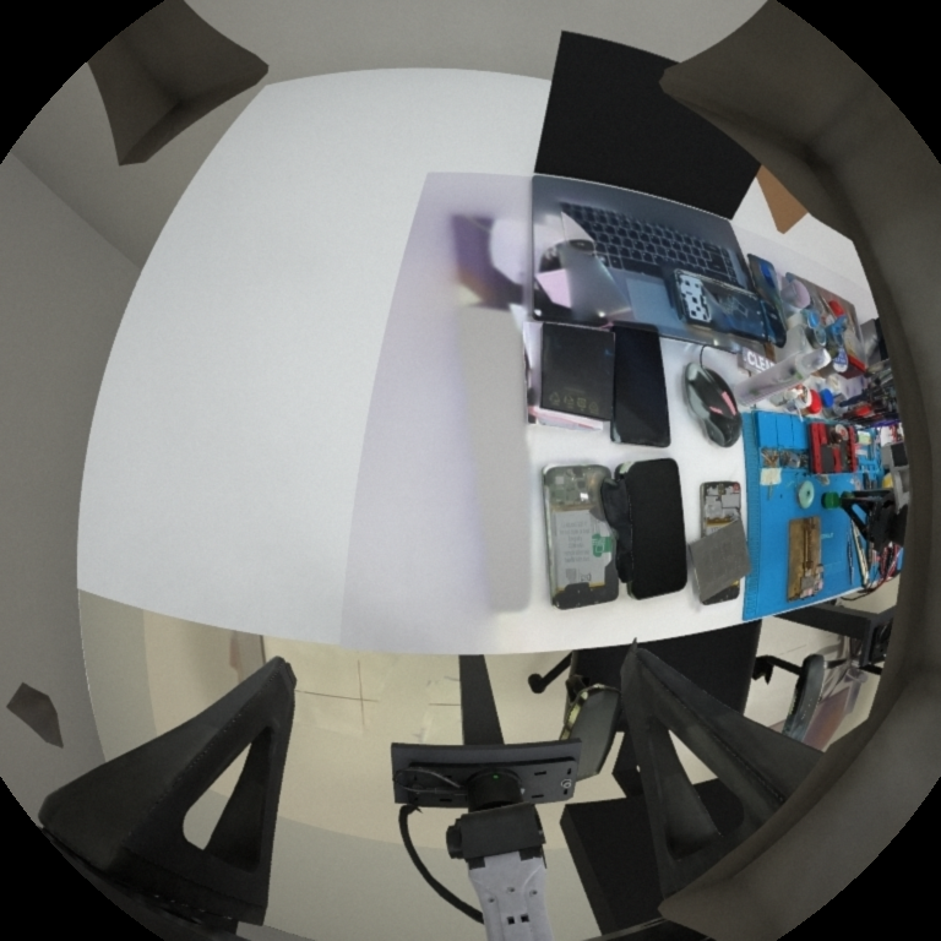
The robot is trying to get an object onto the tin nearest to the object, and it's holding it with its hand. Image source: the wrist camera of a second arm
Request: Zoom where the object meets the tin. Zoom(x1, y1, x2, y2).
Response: zoom(770, 440, 900, 570)
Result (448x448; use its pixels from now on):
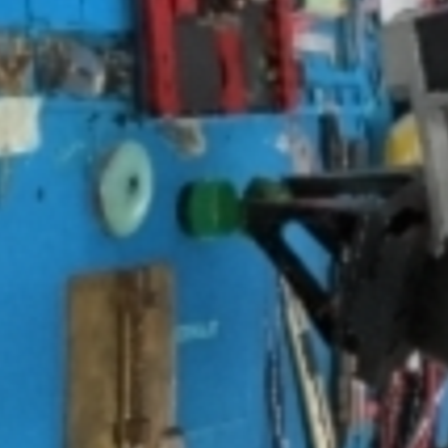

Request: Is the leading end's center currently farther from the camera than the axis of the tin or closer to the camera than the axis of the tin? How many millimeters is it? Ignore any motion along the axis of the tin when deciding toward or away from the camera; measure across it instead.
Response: Unclear from this view: probably between 5.0 mm farther and 22.0 mm farther. A closer look or another angle would help.

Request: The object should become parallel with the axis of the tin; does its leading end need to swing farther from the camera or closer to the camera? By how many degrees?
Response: 4 deg farther

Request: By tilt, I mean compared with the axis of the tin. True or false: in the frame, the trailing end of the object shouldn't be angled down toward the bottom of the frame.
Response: True

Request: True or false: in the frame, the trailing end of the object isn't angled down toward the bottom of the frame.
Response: False
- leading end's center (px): (251, 206)
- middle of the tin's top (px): (226, 207)
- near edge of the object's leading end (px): (237, 208)
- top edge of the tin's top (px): (225, 177)
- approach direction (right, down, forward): [-0.04, 0.11, 0.99]

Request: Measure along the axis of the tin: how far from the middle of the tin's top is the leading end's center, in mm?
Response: Can't tell exactly from this far: probably 0 to 38 mm. A closer look would help.
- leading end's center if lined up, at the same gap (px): (241, 206)
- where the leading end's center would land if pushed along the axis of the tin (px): (236, 208)
